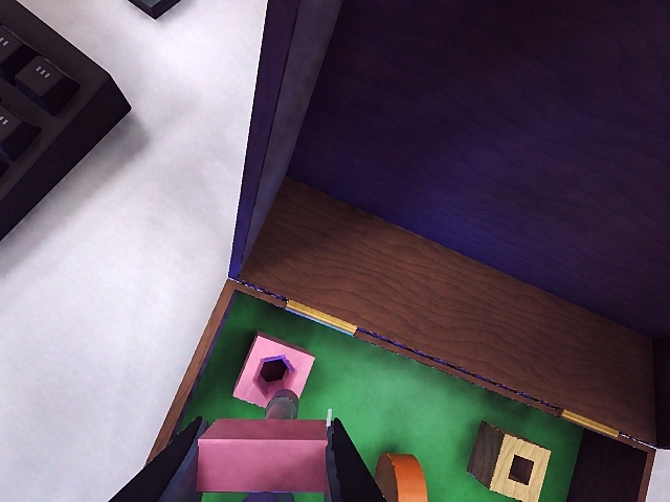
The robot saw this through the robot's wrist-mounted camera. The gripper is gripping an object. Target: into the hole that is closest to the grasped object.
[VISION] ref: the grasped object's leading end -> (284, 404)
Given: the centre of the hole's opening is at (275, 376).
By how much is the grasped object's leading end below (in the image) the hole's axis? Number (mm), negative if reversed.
8
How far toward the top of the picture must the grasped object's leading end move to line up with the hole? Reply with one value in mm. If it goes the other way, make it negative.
8
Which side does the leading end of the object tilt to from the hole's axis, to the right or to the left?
Right
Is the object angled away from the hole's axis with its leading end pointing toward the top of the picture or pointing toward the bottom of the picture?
Down
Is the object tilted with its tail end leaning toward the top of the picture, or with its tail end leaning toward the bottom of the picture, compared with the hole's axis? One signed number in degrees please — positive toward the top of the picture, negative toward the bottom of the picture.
2.3
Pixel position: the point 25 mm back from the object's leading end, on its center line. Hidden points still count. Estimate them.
(278, 421)
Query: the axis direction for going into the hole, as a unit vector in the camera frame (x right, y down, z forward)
[-0.20, 0.11, 0.97]
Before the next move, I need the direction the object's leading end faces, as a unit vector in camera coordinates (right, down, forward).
[-0.04, 0.16, 0.99]
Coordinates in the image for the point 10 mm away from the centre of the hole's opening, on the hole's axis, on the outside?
(276, 381)
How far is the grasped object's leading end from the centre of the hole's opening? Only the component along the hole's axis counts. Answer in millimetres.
Hard to tell from nearly end-on: roughly 4 to 22 mm. A side view would settle it.
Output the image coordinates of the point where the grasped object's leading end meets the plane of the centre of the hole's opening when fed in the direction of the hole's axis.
(282, 396)
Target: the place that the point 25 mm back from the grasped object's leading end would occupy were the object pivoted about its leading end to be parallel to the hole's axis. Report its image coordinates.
(290, 424)
